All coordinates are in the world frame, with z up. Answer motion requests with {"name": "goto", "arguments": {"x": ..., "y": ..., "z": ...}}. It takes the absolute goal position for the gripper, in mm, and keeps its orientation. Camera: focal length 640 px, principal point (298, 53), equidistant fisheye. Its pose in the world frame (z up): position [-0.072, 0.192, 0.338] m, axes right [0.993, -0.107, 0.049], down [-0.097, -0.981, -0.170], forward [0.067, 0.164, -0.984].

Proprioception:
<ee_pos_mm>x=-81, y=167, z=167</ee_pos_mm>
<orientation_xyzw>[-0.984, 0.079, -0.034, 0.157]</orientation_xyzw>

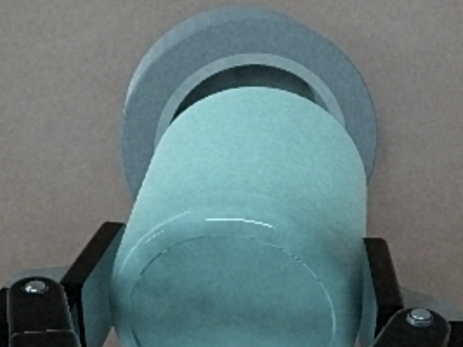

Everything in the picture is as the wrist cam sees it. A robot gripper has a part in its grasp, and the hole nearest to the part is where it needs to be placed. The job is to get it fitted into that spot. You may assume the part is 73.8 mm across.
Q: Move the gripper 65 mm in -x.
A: {"name": "goto", "arguments": {"x": -146, "y": 167, "z": 167}}
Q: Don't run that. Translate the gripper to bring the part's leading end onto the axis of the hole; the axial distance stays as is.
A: {"name": "goto", "arguments": {"x": -74, "y": 162, "z": 164}}
